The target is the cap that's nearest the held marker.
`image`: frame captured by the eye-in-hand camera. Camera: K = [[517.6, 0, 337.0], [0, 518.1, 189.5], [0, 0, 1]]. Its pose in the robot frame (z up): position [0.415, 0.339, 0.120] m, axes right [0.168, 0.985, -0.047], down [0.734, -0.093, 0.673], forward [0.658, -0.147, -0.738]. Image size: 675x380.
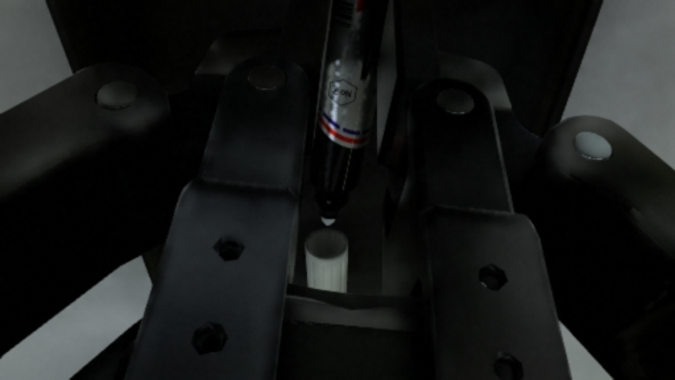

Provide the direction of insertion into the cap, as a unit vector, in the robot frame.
[0.99, -0.17, 0.00]

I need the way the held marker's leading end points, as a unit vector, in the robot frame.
[0.96, -0.27, -0.06]

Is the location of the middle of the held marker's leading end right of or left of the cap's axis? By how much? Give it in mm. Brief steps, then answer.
Leading end at [327, 224], cap at [326, 242]
Gap along the axis ≈ 8.2 mm
Pushed straight in, it lands at [327, 242]
Its miss has a component of 1.2 px right
Scale that way ≈ 3.18 px/mm
Offset = 1.2 / 3.18 = 0.4 mm
=> 0.4 mm right

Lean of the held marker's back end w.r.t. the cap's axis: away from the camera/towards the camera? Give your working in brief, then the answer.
Leading end at [327, 224]
50 mm back along its center line: [346, 87]
If it were straight, that would be at [325, 78]
The difference has a component of 7.4 px towards the camera
At about 2.21 px/mm, that's 7.4 / 2.21 = 3.3 mm
Its back end leans asin(3.3 / 50) = 4° that way, so its leading end points away from the camera
=> towards

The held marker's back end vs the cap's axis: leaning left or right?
right

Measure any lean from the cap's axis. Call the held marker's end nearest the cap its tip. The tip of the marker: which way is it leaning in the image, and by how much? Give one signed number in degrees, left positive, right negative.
6°

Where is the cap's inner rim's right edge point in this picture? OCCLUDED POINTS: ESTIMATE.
[345, 241]

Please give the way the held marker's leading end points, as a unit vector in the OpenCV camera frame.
[-0.10, 0.69, 0.72]

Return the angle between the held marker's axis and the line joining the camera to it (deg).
40

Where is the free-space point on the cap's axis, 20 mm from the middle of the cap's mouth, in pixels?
[325, 195]
